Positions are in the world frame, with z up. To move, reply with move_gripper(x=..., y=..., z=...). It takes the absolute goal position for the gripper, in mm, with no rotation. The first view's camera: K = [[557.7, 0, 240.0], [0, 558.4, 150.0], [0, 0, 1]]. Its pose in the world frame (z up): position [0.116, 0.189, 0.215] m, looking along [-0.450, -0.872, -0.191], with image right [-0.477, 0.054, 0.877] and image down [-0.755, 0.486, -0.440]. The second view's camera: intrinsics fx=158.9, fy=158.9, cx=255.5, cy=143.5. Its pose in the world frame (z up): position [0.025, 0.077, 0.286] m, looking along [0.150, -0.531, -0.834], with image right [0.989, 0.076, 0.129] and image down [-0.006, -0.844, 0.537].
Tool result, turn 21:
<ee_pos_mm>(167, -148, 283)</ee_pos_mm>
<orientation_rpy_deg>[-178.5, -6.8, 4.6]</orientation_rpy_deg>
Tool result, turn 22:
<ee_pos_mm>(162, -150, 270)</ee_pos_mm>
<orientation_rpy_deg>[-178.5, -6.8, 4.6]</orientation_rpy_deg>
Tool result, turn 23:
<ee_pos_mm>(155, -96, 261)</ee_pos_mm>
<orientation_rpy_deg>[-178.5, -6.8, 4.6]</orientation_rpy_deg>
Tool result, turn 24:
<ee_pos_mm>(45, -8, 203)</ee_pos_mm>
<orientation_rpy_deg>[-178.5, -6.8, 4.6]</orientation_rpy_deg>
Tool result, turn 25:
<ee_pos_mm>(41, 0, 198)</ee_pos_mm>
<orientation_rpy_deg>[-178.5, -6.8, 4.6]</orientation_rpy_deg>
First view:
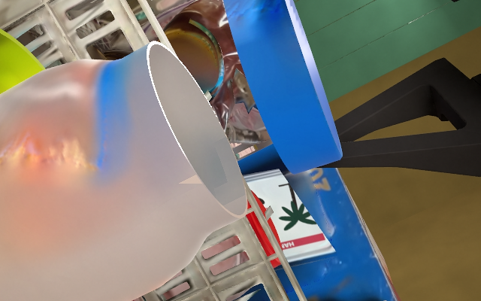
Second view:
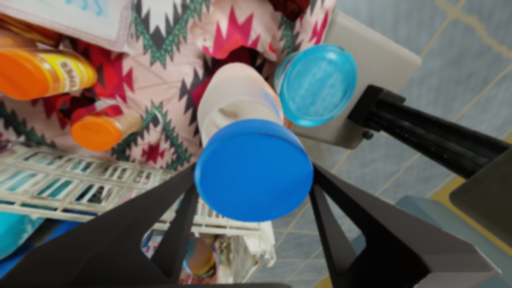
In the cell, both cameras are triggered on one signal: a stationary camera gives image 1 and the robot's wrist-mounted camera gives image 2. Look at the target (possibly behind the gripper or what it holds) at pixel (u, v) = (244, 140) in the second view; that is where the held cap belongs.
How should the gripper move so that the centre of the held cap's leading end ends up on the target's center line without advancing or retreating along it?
move_gripper(x=35, y=7, z=198)
